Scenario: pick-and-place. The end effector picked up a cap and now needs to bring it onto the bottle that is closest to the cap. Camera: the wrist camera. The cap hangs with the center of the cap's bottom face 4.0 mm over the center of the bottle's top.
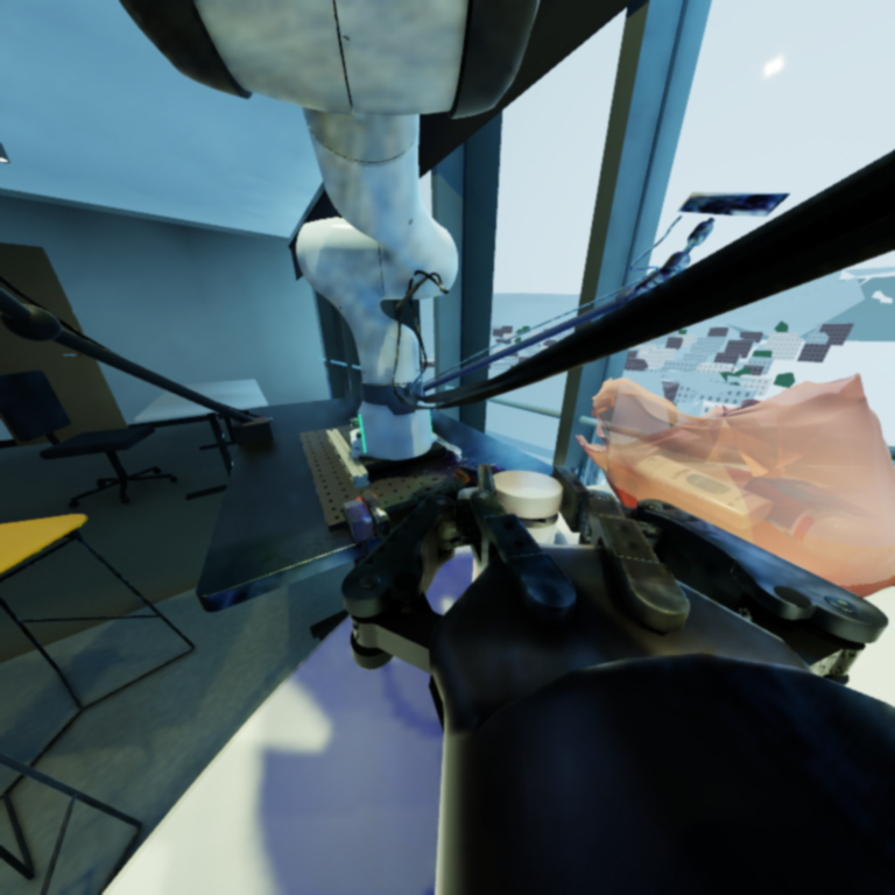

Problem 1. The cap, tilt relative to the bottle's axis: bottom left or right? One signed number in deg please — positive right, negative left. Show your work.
Bottom at (523, 501)
10 mm back along its center line: (524, 485)
If it were straight, that would be at (525, 486)
The difference has a component of 1.0 px left
At about 1.87 px/mm, that's 1.0 / 1.87 = 0.5 mm
Its rear end leans asin(0.5 / 10) = 3° that way, so its bottom points right
Answer: 3
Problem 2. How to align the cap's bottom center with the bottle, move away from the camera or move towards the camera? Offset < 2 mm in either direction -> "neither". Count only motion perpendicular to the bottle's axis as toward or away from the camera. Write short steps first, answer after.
Bottom at (523, 501), bottle at (526, 508)
Gap along the axis ≈ 4.0 mm
Pushed straight on, it lands at (522, 507)
Its miss has a component of 0.3 px away from the camera
Scale that way ≈ 0.97 px/mm
Offset = 0.3 / 0.97 = 0.3 mm
Answer: neither
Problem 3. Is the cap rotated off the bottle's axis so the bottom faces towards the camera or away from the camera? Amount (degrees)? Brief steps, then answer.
Bottom at (523, 501)
10 mm back along its center line: (524, 485)
If it were straight, that would be at (525, 486)
The difference has a component of 1.1 px away from the camera
At about 0.87 px/mm, that's 1.1 / 0.87 = 1.3 mm
Its rear end leans asin(1.3 / 10) = 7° that way, so its bottom points towards the camera
Answer: towards, 7°
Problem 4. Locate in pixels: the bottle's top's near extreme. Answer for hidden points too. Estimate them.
(523, 527)
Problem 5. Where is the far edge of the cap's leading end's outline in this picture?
(525, 488)
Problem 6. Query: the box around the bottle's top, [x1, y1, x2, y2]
[495, 492, 558, 528]
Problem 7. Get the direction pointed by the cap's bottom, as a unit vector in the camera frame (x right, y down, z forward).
[0.00, 0.97, 0.25]
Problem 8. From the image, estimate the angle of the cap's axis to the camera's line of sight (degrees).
65°
